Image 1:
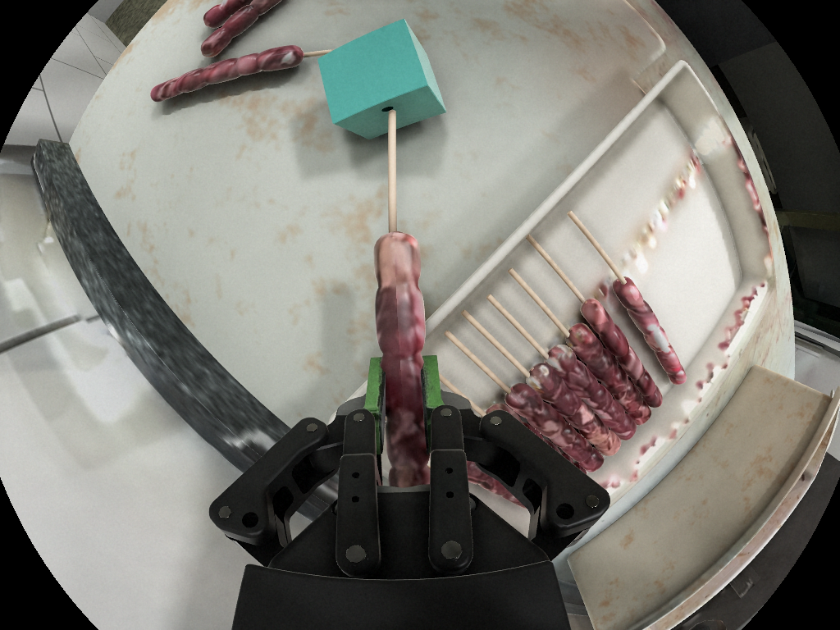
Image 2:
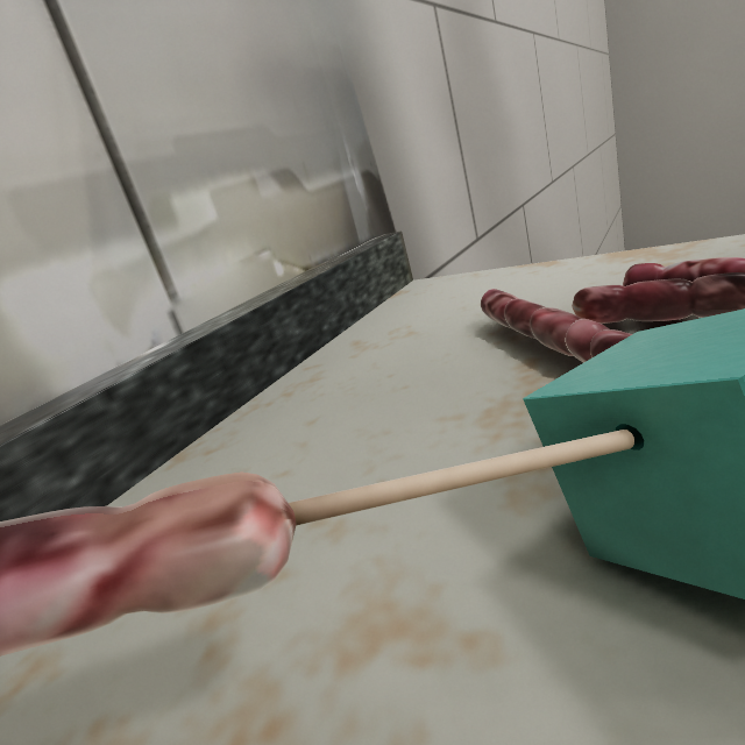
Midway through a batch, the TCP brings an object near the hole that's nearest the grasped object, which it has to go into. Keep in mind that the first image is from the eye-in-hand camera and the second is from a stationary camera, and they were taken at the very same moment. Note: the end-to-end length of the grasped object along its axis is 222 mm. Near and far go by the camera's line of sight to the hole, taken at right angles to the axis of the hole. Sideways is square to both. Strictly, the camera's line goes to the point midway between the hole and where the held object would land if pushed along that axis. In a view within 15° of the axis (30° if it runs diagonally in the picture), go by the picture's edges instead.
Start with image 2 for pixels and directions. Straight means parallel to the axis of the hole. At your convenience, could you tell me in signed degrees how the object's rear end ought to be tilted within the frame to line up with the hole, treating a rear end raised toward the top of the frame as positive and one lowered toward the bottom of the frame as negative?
-17°
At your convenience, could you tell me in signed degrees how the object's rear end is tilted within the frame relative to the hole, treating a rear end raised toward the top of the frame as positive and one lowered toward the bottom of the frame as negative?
+17°
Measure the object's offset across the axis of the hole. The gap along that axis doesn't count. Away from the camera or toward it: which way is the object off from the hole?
toward
